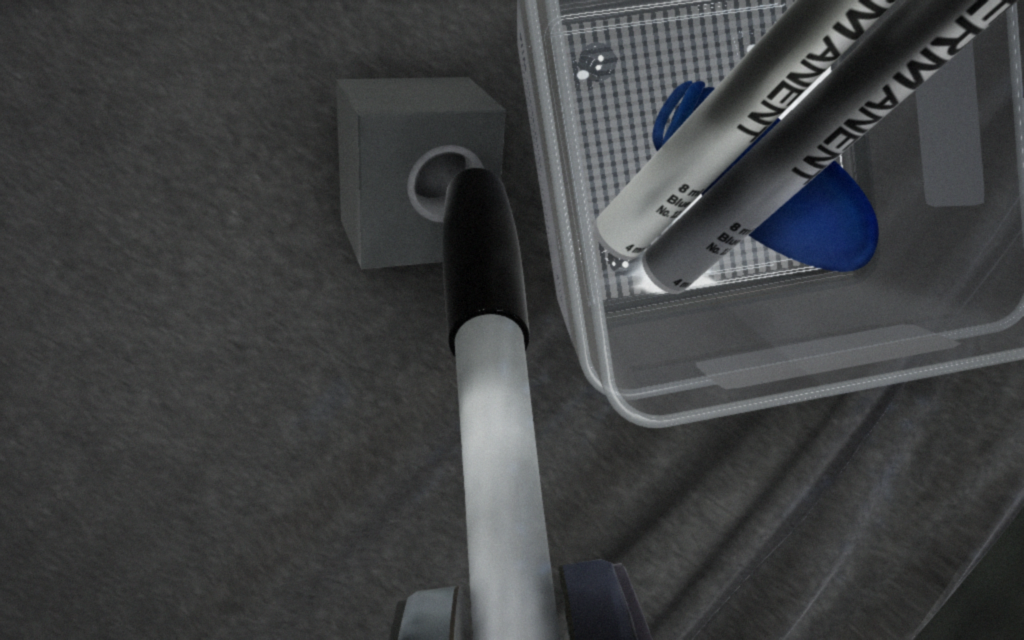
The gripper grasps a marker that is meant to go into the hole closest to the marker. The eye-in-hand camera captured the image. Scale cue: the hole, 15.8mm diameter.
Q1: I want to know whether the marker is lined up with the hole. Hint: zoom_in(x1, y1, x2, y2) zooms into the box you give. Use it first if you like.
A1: zoom_in(350, 80, 660, 390)
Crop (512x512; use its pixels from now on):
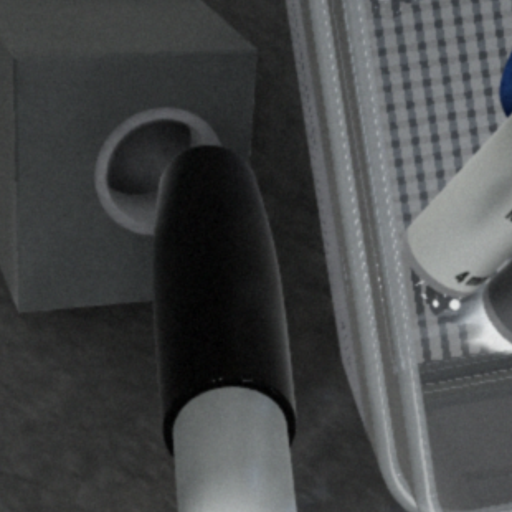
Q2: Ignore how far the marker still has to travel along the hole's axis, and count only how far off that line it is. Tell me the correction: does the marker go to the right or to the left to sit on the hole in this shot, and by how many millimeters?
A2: To the left, 3.1 millimeters
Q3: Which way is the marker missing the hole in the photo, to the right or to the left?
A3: It's missing it to the right.
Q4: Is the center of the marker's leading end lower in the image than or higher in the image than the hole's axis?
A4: Higher
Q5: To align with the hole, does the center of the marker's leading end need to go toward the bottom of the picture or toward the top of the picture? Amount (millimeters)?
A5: Down, 2.8 mm
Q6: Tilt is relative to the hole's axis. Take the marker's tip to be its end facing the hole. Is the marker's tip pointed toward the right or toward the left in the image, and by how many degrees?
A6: Toward the right, 14.5°
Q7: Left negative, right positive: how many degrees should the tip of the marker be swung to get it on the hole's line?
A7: -14.5°
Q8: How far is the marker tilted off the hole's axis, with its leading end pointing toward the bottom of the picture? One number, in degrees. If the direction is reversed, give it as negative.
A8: -7.3
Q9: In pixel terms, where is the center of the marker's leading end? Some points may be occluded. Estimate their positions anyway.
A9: (207, 184)
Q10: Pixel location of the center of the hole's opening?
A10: (160, 172)
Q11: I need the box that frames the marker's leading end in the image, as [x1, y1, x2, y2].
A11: [159, 141, 255, 225]
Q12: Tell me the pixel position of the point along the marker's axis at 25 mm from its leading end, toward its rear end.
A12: (216, 288)
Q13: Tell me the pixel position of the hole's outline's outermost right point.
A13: (214, 165)
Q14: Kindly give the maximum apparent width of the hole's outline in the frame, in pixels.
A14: 111 px
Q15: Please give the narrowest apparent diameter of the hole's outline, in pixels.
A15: 101 px
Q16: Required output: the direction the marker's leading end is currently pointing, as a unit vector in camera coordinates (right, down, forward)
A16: [-0.08, -0.62, 0.78]
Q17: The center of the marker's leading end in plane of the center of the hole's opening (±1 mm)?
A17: No
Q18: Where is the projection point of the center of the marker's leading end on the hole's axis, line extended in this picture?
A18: (186, 206)
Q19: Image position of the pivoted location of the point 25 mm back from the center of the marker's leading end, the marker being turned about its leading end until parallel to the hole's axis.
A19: (268, 260)
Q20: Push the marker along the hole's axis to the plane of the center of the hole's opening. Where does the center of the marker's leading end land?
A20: (181, 151)
